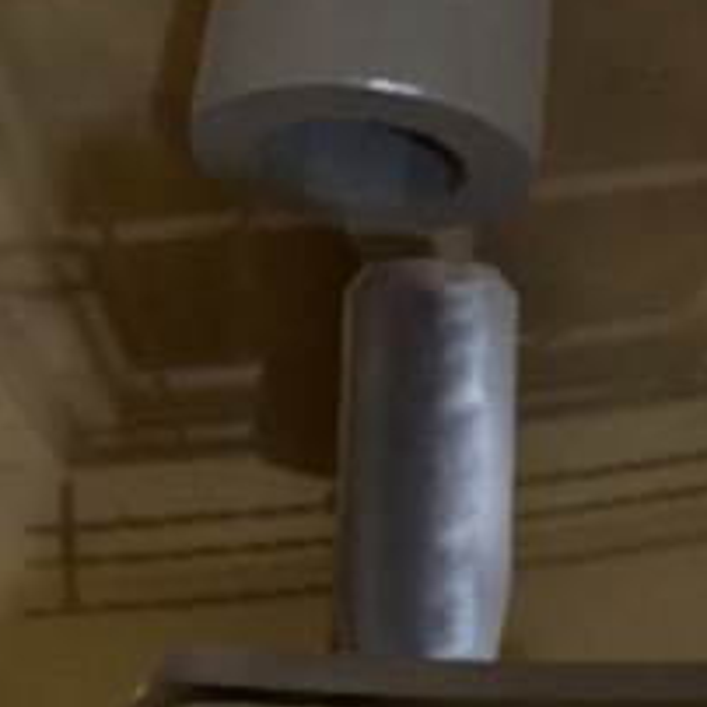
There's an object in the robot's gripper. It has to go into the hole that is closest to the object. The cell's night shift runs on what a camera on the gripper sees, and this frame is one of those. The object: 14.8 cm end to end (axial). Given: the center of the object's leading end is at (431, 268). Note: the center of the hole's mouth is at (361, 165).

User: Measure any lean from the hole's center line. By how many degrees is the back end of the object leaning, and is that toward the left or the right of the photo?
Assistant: 5°, toward the right.

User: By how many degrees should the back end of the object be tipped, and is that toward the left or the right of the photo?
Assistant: 5°, toward the left.

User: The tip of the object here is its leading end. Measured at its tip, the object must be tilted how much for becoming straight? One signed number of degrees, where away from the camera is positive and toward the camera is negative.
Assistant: +13°

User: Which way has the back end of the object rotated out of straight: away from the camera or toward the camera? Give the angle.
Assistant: Away from the camera, 13°

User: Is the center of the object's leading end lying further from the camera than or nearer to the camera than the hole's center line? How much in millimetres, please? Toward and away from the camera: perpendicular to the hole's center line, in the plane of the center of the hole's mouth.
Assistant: 3 mm further

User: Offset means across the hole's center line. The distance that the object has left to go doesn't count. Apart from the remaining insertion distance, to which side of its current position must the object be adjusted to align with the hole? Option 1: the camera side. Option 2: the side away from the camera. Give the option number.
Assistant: 1
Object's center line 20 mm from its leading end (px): (427, 470)
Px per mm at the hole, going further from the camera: 4.1
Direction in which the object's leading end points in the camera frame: [0.03, -0.95, 0.30]
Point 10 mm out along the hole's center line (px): (349, 259)
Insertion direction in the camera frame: [0.12, -0.86, 0.50]
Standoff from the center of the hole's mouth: 9 mm
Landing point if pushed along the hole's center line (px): (440, 188)
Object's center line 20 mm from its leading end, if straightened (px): (410, 464)
